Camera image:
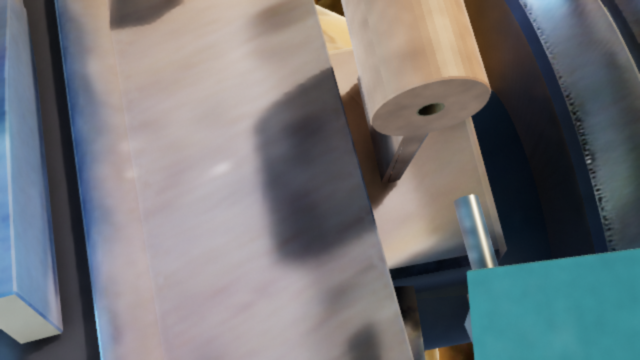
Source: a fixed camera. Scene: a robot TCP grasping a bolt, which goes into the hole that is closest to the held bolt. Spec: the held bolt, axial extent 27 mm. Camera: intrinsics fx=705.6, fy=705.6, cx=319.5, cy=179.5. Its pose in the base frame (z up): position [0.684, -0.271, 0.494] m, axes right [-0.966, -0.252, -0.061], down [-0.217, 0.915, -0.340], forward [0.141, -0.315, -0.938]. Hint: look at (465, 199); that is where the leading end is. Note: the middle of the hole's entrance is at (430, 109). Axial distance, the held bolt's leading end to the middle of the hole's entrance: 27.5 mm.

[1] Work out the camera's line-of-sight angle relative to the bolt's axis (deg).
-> 74°
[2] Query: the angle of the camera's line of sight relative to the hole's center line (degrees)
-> 66°
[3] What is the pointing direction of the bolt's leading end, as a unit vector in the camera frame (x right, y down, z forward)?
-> [-0.19, -0.92, 0.34]
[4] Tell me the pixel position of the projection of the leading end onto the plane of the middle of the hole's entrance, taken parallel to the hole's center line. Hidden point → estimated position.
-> (437, 97)
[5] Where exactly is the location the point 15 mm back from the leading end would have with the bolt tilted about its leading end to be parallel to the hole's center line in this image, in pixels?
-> (482, 259)
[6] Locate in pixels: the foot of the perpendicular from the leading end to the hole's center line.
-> (457, 208)
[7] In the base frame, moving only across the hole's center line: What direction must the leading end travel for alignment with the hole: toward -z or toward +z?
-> -z
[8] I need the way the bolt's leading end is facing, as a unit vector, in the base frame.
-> [0.43, -0.90, 0.00]
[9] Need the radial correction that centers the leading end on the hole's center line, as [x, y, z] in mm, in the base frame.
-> [1.0, 0.5, -6.5]
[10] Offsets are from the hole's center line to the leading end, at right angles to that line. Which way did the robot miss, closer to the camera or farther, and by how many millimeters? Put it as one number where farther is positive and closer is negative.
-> -6.1 mm
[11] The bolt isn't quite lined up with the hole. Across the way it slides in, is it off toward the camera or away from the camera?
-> toward
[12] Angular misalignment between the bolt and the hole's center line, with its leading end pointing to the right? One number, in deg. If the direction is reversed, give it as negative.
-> 0
